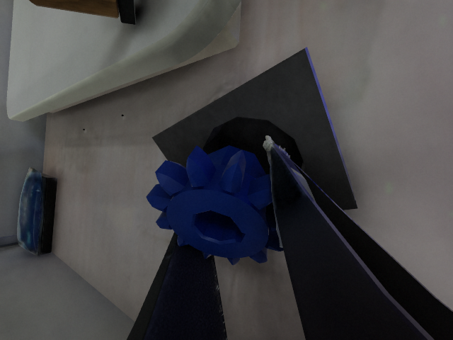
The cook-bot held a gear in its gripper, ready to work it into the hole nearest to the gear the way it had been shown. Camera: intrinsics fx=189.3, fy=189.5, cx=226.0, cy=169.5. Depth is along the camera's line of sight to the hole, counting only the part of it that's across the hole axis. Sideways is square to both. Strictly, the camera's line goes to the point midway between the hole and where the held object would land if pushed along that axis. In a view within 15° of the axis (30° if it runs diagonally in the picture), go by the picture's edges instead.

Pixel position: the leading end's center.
[233, 172]
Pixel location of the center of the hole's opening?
[249, 167]
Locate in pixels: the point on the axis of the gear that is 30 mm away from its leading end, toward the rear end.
[215, 228]
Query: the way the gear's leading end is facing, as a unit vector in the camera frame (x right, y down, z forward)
[0.23, -0.59, 0.78]
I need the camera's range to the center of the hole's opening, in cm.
8.5 cm
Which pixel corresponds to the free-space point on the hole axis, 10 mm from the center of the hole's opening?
[242, 180]
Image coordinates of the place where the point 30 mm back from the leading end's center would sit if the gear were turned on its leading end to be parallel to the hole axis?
[203, 222]
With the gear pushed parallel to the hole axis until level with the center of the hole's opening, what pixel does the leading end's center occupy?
[236, 168]
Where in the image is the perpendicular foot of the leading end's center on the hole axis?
[246, 172]
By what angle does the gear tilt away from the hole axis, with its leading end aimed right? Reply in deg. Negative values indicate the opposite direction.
-8.3
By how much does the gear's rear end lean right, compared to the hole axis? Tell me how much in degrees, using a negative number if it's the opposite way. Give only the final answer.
8.3
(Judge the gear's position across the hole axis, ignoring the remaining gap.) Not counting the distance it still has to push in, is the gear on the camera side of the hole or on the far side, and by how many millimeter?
On the far side, 4 mm.
